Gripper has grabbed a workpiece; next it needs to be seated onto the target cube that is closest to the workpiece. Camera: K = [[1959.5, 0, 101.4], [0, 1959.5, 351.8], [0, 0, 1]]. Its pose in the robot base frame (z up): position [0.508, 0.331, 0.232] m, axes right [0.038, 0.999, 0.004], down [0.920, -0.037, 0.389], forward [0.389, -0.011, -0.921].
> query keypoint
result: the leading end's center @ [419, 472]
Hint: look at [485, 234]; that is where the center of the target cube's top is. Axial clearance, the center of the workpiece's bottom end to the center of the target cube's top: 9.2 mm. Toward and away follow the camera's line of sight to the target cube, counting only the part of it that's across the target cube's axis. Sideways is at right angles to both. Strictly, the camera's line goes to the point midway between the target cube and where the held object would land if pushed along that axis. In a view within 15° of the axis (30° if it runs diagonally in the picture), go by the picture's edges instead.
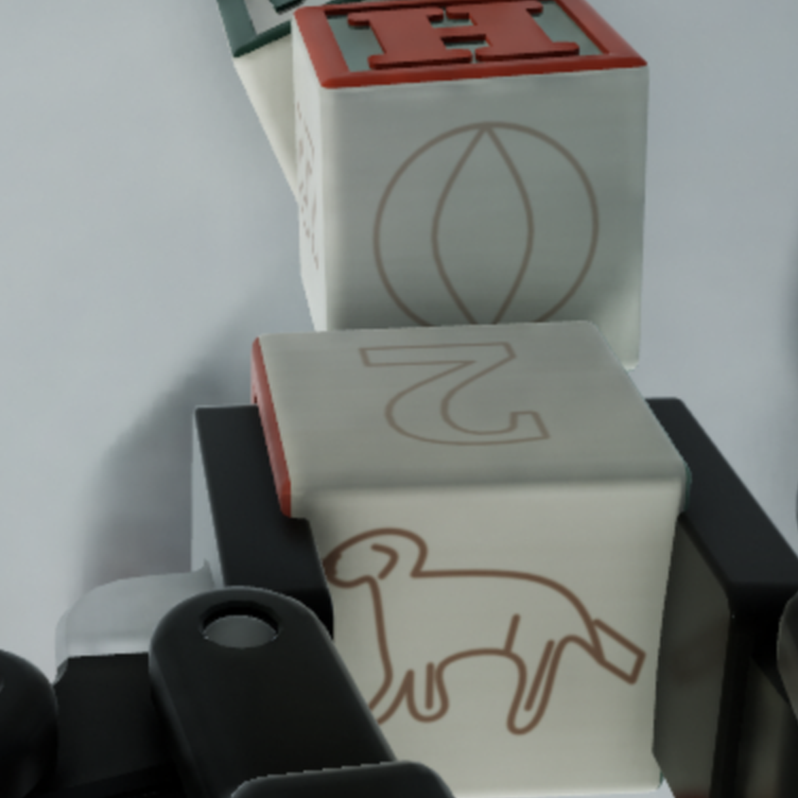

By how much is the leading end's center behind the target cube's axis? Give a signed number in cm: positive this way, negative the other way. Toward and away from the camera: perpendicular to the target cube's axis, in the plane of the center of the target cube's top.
1.53
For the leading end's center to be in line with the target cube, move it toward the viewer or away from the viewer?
toward
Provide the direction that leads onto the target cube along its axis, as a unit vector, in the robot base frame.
[0.00, 0.00, -1.00]
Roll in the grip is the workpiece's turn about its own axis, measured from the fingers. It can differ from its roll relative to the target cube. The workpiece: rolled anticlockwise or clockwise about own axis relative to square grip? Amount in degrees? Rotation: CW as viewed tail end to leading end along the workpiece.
0.9° anticlockwise
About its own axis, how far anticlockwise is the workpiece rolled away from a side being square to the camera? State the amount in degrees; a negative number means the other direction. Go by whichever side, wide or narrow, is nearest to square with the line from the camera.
-20.0
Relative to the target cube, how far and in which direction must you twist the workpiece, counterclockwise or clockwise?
Twist it 2.1° counterclockwise.
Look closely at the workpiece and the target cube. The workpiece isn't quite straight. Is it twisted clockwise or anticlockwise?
clockwise
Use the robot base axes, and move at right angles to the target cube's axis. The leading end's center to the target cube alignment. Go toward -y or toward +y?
+y
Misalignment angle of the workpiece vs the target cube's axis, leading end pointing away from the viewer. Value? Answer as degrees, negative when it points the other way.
0.1
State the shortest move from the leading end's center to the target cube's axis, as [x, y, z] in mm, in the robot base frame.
[-19.6, 7.1, 0.0]
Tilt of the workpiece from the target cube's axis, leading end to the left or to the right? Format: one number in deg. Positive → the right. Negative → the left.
-0.9
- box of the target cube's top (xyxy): [319, 58, 654, 398]
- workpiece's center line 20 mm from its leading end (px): [459, 579]
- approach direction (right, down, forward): [0.00, -0.39, 0.92]
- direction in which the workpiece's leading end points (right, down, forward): [-0.02, -0.38, 0.92]
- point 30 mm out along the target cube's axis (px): [556, 362]
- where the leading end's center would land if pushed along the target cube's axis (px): [404, 429]
